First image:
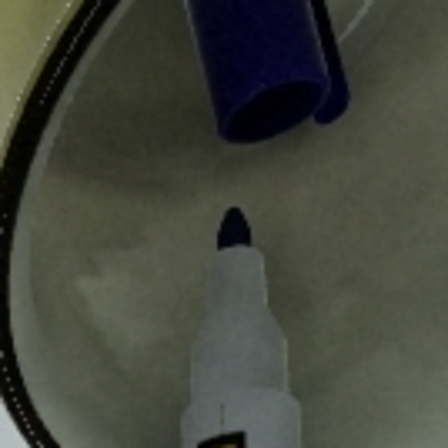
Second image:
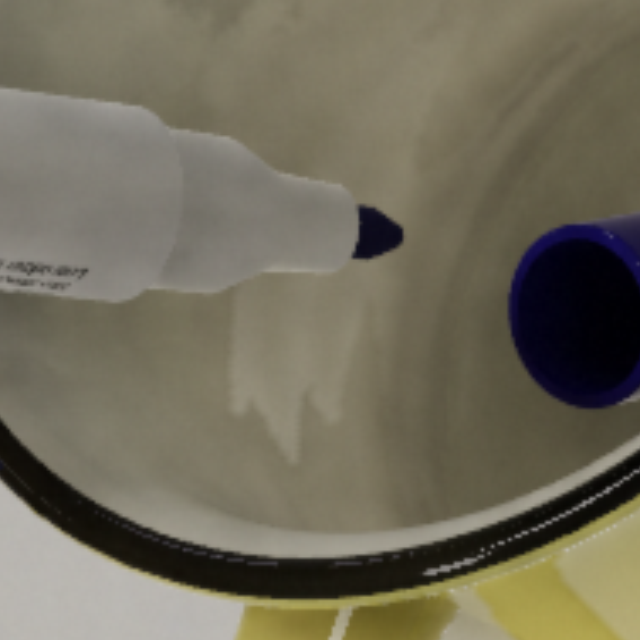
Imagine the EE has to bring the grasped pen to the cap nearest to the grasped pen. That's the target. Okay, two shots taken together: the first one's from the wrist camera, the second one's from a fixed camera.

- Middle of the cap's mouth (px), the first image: x=273, y=111
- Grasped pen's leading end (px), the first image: x=233, y=208
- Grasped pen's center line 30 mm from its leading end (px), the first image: x=240, y=426
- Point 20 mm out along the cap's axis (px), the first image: x=310, y=257
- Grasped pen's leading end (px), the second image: x=400, y=237
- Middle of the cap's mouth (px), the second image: x=582, y=317
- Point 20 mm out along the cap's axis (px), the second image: x=439, y=349
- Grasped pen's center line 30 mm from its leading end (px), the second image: x=106, y=201
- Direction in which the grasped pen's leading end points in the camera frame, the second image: [0.72, 0.11, 0.68]
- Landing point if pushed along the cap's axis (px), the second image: x=494, y=219
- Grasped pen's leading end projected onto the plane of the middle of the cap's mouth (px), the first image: x=207, y=107
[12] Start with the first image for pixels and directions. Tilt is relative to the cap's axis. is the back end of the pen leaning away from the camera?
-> no
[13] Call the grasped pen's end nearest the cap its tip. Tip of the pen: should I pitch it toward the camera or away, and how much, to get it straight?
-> Toward, 12°
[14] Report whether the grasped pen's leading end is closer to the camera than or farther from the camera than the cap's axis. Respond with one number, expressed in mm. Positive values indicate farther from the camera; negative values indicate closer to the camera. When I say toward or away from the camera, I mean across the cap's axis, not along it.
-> -8.6
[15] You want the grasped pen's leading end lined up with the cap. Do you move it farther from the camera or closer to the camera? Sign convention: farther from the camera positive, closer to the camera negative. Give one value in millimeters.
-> +8.6
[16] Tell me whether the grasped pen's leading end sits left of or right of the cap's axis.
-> Left
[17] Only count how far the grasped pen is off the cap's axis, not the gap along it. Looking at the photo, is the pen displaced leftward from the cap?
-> Yes
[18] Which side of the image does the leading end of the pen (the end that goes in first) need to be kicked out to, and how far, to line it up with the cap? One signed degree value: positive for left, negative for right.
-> 11°
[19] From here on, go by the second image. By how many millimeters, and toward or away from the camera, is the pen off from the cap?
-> 6.9 mm away from the camera.
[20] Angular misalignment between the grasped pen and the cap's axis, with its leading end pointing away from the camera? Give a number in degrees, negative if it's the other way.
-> -10
